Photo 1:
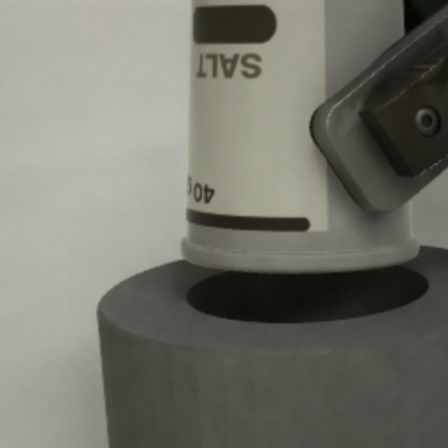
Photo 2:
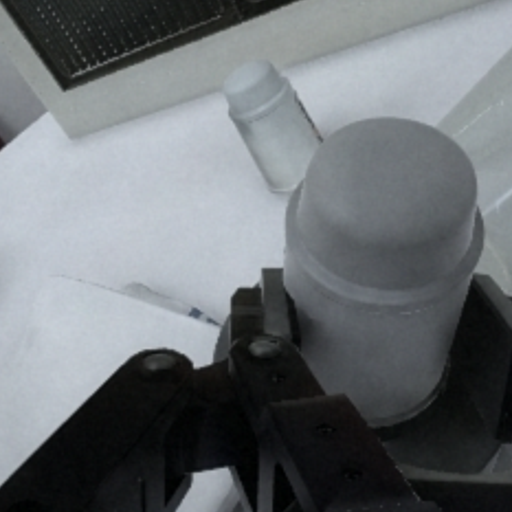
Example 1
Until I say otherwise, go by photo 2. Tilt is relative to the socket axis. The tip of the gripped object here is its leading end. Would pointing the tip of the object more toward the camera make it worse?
No
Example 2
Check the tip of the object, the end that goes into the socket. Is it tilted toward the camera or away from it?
Away from it
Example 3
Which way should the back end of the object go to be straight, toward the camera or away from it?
Away from the camera, by 5°.
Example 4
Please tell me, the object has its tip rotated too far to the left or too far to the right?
Too far to the left.
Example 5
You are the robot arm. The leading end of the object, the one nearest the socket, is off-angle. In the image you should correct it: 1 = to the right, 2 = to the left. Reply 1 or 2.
1
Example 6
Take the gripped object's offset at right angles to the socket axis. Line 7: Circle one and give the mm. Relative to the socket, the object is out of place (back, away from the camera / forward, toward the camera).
Back, away from the camera, 1.0 mm
